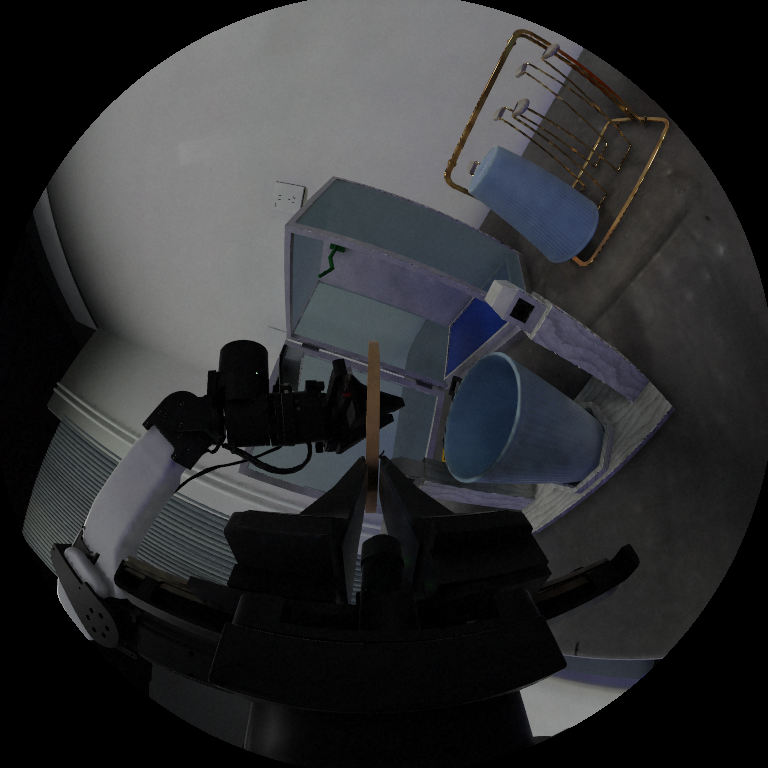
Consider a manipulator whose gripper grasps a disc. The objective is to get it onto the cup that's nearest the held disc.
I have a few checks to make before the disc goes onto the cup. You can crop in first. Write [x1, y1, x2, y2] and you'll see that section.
[330, 200, 680, 550]
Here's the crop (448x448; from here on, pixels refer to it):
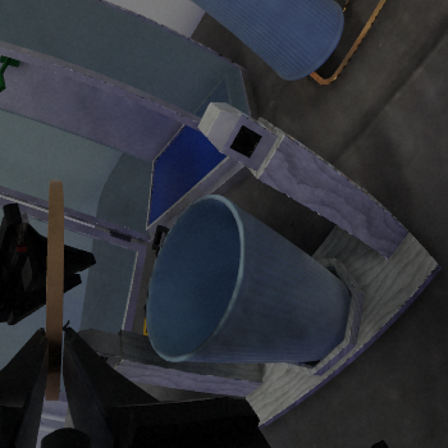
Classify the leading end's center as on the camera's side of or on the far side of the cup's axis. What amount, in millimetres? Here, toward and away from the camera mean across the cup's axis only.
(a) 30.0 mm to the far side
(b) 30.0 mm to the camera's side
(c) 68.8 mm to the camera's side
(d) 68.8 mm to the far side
a
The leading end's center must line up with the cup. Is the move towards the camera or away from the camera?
Towards
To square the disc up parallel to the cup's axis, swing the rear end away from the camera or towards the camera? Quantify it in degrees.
7° towards
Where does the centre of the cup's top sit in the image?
(186, 275)
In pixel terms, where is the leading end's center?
(58, 290)
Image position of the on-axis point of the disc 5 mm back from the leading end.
(48, 290)
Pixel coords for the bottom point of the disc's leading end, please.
(56, 392)
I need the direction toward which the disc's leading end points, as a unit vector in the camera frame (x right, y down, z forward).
[1.00, 0.03, 0.06]
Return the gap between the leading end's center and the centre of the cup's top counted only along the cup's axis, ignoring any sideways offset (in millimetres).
51.6
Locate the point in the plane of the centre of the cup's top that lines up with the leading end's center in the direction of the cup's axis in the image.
(146, 314)
